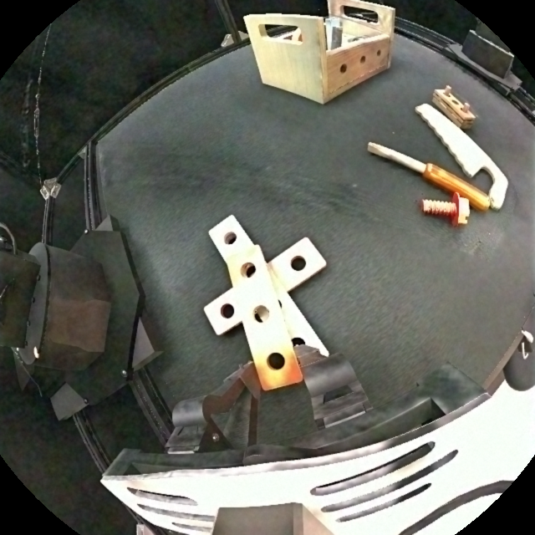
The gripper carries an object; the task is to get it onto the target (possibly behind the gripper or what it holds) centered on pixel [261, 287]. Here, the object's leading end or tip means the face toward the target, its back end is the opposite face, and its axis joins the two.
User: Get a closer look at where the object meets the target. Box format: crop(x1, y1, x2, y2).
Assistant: crop(100, 190, 420, 510)
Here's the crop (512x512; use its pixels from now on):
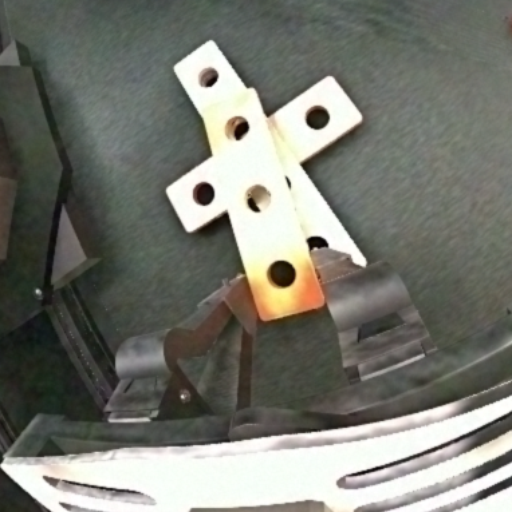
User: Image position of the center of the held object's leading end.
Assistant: [259, 200]
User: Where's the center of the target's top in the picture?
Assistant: [259, 156]
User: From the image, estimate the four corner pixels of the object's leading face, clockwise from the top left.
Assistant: [204, 111], [256, 89], [327, 302], [264, 320]
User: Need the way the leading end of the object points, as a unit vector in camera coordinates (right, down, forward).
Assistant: [0.24, 0.32, 0.92]
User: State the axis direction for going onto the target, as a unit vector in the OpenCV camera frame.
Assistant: [0.21, 0.26, 0.94]
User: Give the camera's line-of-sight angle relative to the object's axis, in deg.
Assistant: 17°
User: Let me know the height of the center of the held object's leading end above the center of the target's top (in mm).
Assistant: 7.8 mm
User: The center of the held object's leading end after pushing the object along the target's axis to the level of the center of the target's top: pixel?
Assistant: [263, 201]
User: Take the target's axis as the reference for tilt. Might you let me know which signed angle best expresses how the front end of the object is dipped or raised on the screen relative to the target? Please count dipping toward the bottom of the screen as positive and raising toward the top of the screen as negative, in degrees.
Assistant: +4°
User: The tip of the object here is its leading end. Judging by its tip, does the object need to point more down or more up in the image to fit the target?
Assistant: up
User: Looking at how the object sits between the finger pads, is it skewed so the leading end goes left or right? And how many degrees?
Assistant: Can't tell exactly from this view: somewhere between 3° left and 26° right. A closer look or another angle would help.
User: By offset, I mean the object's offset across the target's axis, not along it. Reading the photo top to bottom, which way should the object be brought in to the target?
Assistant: Toward the top
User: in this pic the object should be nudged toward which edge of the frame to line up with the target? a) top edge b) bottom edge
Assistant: a
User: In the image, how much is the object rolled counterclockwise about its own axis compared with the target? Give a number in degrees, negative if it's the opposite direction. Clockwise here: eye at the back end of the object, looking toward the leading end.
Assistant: -15
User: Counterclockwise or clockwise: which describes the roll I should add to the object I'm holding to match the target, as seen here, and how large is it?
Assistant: Counterclockwise, 15°.
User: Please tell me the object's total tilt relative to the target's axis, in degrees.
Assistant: 4°
